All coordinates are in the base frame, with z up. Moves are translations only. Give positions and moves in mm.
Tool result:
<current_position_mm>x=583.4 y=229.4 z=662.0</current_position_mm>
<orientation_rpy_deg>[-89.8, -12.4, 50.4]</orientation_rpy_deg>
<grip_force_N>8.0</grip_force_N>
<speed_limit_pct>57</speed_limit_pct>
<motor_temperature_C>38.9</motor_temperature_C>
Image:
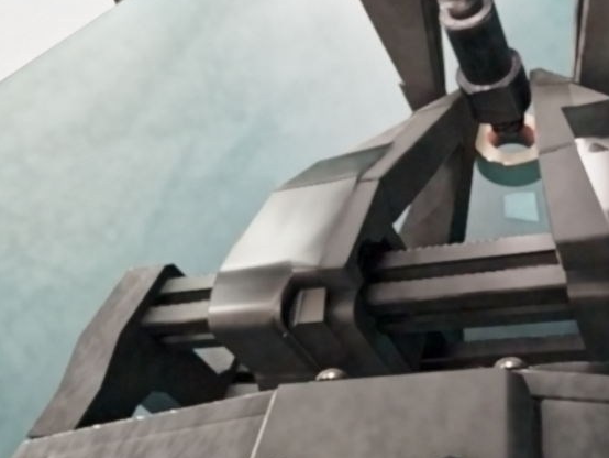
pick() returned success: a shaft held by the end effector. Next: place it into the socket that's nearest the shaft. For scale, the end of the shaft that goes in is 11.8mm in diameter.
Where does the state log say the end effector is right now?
x=583.4 y=229.4 z=662.0

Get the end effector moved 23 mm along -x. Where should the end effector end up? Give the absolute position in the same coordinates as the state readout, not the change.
x=560.4 y=229.4 z=662.0

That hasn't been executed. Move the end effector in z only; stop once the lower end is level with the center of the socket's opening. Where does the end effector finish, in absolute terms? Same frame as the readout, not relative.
x=583.4 y=229.4 z=659.7
